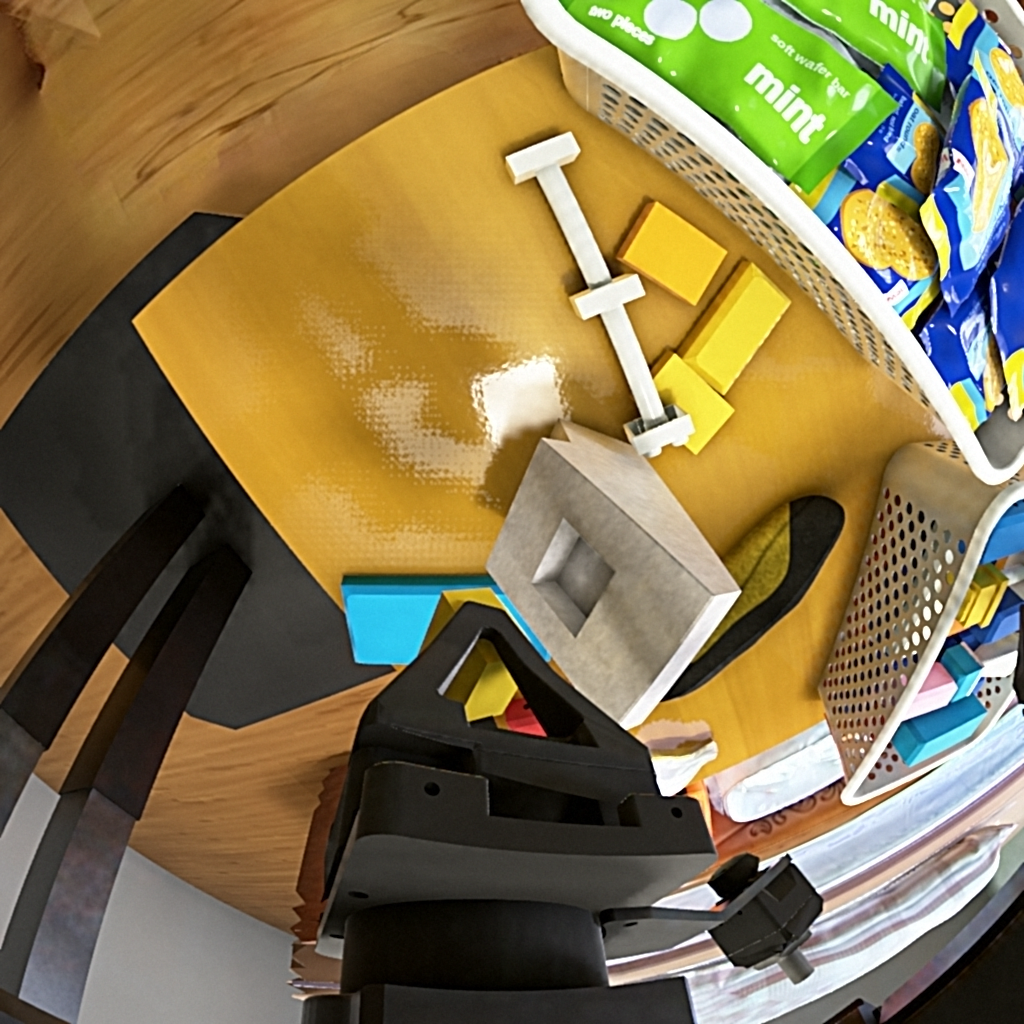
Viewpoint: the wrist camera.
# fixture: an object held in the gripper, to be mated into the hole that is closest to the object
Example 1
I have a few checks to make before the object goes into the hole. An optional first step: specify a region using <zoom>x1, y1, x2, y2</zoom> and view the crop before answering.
<zoom>410, 440, 750, 780</zoom>
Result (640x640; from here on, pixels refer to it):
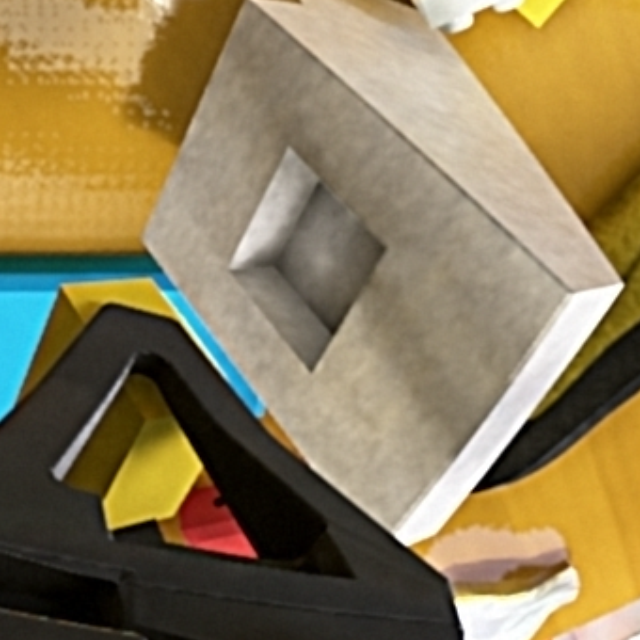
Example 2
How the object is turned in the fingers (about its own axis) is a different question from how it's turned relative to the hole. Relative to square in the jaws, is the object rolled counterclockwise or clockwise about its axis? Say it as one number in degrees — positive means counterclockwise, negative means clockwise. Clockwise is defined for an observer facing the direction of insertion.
-1
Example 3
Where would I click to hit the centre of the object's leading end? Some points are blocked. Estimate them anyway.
[180, 395]
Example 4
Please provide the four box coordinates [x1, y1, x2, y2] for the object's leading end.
[124, 294, 247, 493]
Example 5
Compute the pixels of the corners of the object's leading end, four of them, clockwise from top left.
[171, 294], [247, 398], [190, 493], [124, 392]
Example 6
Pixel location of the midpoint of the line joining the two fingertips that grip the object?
[110, 381]
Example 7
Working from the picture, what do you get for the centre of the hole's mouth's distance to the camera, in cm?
20.9 cm
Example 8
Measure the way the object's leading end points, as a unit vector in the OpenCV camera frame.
[0.79, 0.02, 0.61]
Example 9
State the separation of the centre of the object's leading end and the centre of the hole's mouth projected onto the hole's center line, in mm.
34 mm
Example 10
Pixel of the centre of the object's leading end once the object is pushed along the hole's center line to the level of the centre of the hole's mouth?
[309, 373]
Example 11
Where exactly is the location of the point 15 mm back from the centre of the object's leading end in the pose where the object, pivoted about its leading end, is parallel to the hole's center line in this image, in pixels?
[115, 405]
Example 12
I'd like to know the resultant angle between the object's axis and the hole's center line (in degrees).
0°
